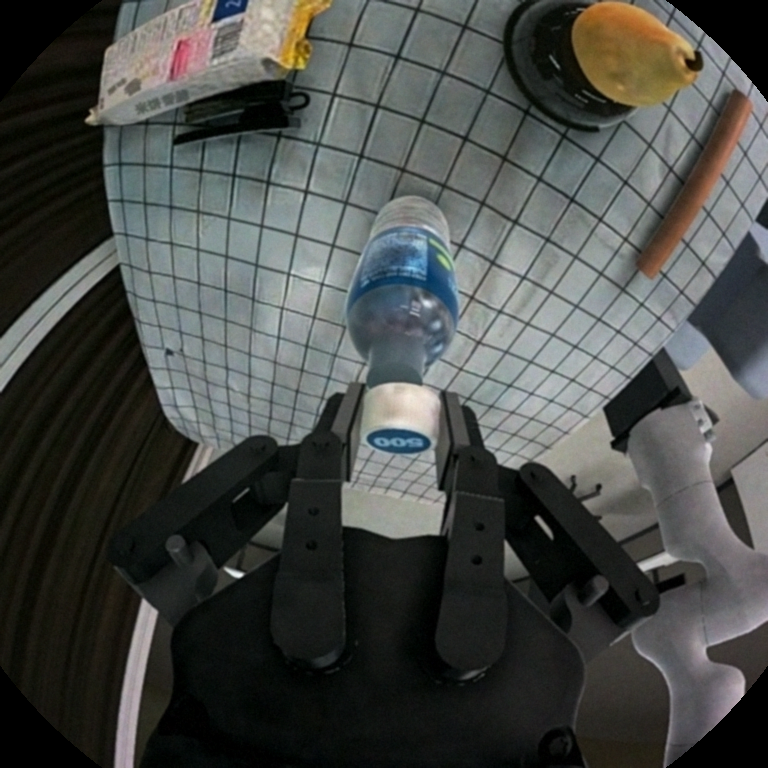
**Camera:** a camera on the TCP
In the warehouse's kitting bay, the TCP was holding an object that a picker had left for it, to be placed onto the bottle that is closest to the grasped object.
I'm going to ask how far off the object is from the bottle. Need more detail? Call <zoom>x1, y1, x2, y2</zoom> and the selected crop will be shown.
<zoom>320, 310, 460, 450</zoom>
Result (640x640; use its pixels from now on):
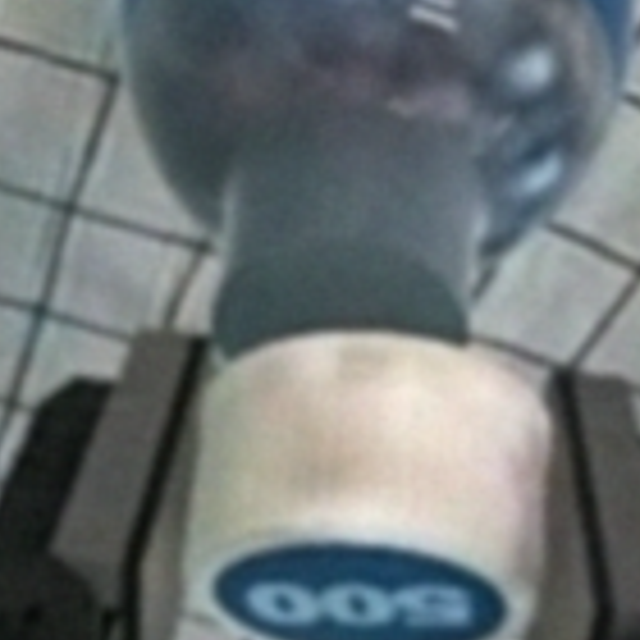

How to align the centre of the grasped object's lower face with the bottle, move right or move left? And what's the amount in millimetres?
4 mm left

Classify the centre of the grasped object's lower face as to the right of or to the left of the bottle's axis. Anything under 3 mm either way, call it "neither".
right

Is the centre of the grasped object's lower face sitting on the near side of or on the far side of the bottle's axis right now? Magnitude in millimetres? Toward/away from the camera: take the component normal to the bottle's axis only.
2 mm to the near side

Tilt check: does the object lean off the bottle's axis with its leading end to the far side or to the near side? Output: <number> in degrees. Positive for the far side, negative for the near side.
-10

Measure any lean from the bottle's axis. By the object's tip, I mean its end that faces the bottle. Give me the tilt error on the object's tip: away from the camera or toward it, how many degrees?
Toward the camera, 10°

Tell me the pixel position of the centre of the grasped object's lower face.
[374, 428]

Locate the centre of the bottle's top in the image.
[339, 333]

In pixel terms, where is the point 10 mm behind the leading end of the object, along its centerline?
[366, 529]

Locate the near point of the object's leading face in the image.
[387, 332]

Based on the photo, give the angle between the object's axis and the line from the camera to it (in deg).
61

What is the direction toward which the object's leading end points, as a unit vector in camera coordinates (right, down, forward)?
[0.10, -0.84, 0.54]

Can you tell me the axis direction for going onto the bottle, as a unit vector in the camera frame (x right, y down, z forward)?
[0.10, -0.73, 0.67]

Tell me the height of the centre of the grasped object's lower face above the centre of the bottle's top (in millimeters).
13

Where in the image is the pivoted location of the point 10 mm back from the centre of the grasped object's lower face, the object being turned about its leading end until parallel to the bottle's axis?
[366, 519]

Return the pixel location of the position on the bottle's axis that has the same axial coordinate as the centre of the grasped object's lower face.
[327, 440]
